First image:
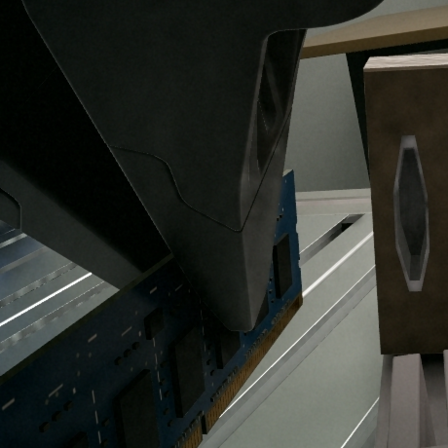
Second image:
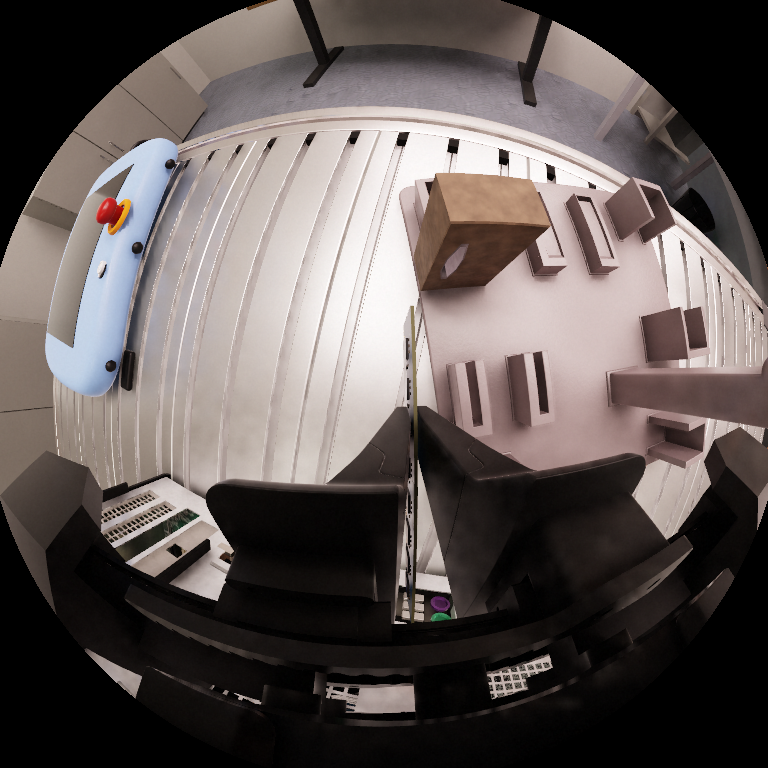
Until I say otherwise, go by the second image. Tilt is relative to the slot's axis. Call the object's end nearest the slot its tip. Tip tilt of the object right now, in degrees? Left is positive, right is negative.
-6°

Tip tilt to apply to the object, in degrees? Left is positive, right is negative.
+6°

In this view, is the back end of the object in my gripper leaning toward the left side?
Yes

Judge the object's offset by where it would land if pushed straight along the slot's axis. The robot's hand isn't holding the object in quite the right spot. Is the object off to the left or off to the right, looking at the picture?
It's off to the left.

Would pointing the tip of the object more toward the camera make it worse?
No

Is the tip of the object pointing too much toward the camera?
No

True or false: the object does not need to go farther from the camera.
False
